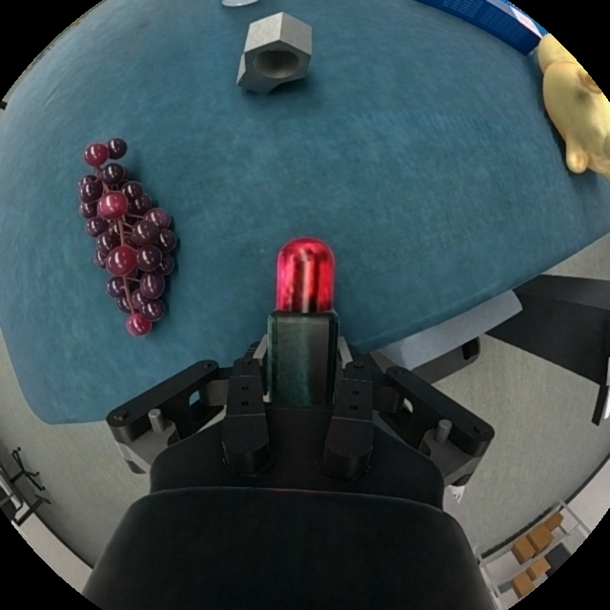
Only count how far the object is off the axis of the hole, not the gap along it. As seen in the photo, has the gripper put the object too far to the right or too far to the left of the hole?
It has put it too far to the right.
